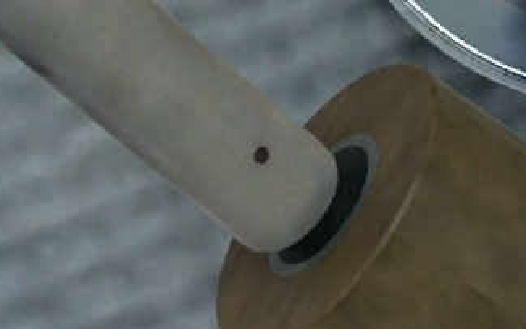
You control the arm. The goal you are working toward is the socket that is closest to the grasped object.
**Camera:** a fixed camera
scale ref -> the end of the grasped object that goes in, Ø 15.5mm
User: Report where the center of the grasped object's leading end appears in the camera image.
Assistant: (298, 207)
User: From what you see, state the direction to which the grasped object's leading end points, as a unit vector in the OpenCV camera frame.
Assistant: [0.66, 0.56, 0.49]
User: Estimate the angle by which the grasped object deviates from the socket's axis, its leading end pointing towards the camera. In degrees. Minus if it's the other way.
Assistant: -7
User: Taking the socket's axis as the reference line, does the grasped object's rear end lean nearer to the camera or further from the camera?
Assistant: nearer
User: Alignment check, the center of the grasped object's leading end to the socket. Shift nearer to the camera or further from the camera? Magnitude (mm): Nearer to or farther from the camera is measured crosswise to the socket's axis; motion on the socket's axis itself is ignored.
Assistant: 1.7 mm further
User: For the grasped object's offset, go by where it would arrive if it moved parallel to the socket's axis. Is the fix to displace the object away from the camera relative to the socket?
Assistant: Yes
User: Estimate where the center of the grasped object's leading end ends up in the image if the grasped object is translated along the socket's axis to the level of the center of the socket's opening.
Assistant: (318, 221)
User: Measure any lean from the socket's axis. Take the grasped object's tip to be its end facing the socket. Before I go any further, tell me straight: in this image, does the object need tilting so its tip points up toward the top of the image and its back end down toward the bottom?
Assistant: Yes
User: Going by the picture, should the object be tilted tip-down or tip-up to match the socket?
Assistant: tip-up
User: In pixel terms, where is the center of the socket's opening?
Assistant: (322, 205)
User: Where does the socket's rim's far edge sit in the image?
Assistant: (300, 189)
